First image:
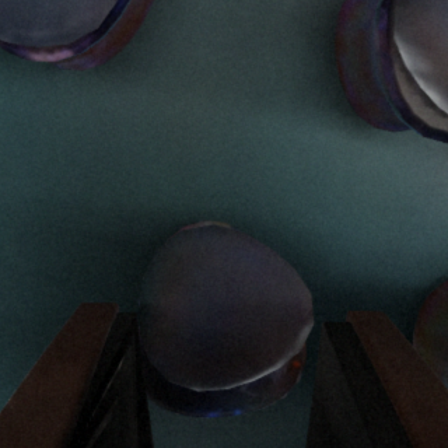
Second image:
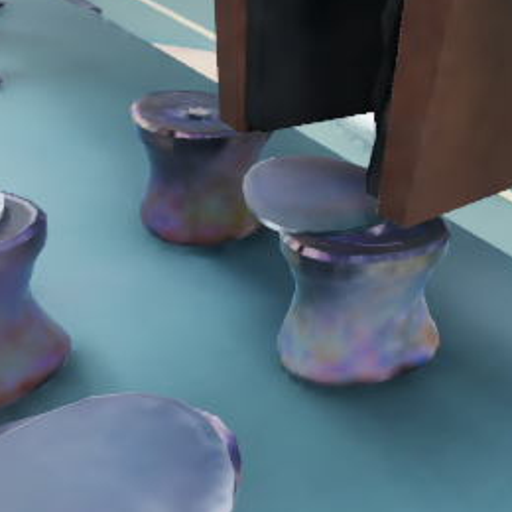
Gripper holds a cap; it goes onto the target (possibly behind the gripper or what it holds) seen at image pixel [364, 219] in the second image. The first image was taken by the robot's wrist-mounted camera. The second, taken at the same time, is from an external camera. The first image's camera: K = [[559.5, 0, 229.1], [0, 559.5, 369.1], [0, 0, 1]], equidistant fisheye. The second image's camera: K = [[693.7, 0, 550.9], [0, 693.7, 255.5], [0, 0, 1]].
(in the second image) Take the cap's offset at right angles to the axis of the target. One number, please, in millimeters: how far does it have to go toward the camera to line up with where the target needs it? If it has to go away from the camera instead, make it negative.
-5.6 mm
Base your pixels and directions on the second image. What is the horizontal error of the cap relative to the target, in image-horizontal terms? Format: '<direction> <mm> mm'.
left 5.5 mm
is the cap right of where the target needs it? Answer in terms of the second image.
no
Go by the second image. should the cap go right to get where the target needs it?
yes
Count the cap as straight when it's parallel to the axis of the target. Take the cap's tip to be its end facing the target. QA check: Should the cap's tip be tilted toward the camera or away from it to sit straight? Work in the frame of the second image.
The tip should be tilted 3° toward the camera.
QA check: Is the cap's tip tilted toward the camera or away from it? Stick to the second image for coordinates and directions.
The tip is tilted 3° away from the camera.
